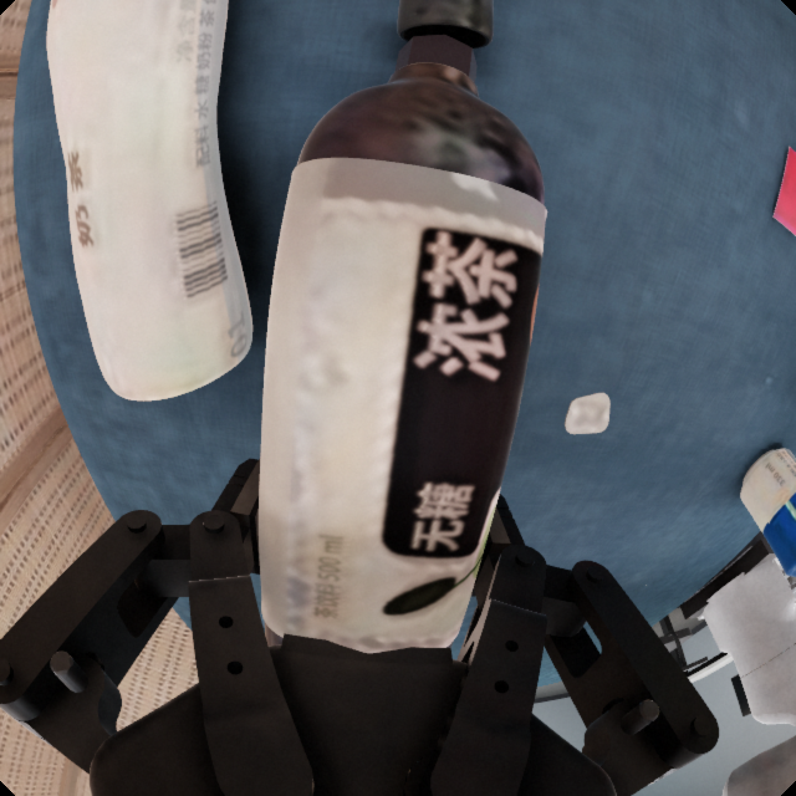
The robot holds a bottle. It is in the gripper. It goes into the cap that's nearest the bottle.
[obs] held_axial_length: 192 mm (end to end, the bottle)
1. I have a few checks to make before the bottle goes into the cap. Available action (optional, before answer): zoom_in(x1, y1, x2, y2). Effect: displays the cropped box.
zoom_in(290, 20, 620, 350)
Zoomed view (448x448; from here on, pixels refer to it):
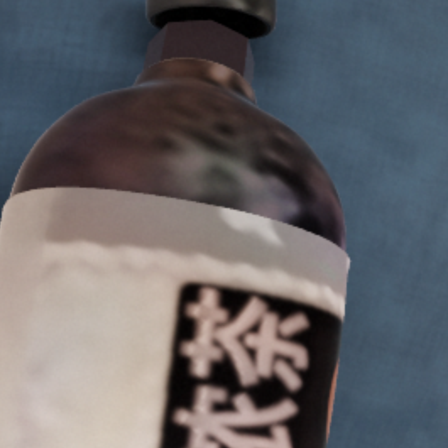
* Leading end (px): [202, 51]
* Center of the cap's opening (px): [210, 24]
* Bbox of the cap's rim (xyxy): [154, 5, 267, 39]
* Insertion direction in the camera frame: [0.05, -0.82, -0.57]
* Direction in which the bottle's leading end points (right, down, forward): [0.14, -0.97, -0.20]
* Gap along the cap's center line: 7.3 mm
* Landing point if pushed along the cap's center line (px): [203, 23]

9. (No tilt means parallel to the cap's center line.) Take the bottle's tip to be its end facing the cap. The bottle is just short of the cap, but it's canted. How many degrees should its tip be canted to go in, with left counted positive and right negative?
+4°

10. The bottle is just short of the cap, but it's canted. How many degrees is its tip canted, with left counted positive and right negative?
-4°

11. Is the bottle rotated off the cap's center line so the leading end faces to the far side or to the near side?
Far side

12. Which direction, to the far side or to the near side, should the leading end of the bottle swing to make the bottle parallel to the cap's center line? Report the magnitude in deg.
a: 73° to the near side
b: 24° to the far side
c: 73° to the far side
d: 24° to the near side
d

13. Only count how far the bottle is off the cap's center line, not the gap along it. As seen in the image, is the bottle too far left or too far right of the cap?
Too far left

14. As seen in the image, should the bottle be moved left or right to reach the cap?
Right
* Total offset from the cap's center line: 1.5 mm
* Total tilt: 24°
